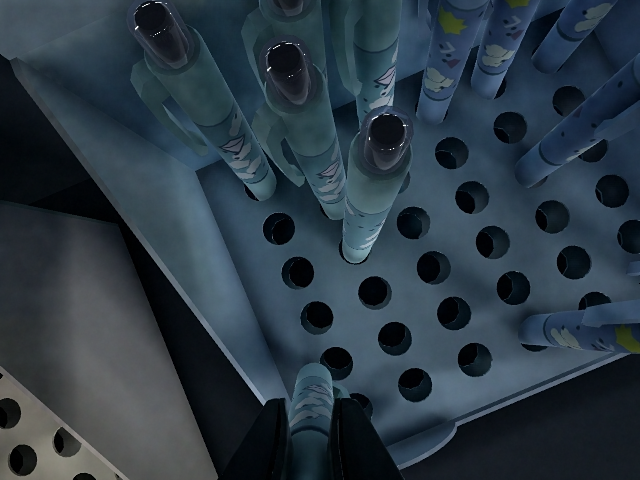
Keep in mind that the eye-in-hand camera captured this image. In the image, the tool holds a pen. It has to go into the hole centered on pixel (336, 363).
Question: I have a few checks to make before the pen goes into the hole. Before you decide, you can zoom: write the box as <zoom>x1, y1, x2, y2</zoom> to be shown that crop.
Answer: <zoom>240, 310, 350, 420</zoom>
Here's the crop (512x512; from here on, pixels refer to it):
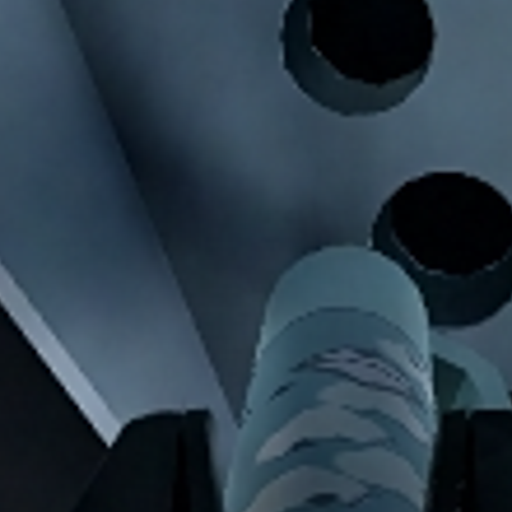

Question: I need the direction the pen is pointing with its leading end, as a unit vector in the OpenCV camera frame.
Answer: [0.00, 0.07, 1.00]

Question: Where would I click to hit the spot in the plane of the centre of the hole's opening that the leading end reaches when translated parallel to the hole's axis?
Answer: (349, 294)

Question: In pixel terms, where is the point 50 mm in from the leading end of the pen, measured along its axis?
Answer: (336, 453)

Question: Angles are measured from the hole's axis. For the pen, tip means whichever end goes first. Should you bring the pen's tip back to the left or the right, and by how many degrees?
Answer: The right, 4°

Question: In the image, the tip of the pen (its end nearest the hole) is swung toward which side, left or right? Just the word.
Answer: left

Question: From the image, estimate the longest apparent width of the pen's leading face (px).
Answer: 115 px

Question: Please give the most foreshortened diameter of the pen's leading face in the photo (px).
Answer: 110 px

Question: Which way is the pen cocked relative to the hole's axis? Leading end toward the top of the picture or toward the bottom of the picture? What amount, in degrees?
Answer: down, 1°

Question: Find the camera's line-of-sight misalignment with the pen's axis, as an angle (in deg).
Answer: 10°

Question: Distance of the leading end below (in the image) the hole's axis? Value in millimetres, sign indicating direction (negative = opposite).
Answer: +3.3

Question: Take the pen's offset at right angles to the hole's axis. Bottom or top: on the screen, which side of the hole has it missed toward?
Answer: bottom

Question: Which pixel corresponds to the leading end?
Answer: (347, 296)

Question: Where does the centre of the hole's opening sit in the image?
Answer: (447, 250)

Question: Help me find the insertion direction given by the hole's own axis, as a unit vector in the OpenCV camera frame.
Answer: [0.08, 0.05, 1.00]

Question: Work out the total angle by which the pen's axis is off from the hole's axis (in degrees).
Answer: 5°

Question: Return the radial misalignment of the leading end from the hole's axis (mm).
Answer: 8.1 mm
